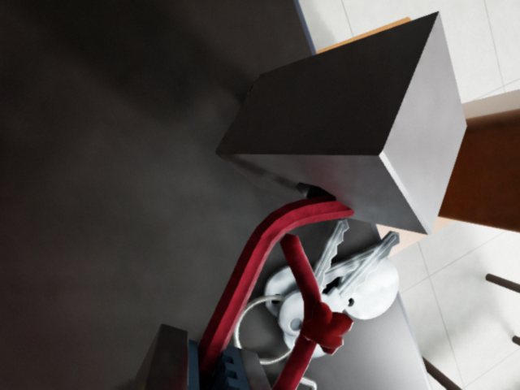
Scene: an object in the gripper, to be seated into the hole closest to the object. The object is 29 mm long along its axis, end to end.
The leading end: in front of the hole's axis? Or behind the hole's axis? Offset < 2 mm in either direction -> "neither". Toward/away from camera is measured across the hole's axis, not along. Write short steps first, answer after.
Leading end at (267, 227), hole at (316, 194)
Gap along the axis ≈ 11.7 mm
Pushed straight in, it lands at (290, 181)
Its miss has a component of 1.2 px toward the viewer
Scale that way ≈ 1.41 px/mm
Offset = 1.2 / 1.41 = 0.9 mm
Answer: neither

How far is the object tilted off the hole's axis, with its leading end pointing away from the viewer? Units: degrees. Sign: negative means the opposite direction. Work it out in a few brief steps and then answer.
Leading end at (267, 227)
20 mm back along its center line: (226, 314)
If it were straight, that would be at (224, 316)
The difference has a component of 2.2 px away from the viewer
At about 1.15 px/mm, that's 2.2 / 1.15 = 1.9 mm
Its tail end leans asin(1.9 / 20) = 5° that way, so its leading end points toward the viewer
Answer: -5
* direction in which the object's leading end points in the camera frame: [0.43, -0.89, 0.14]
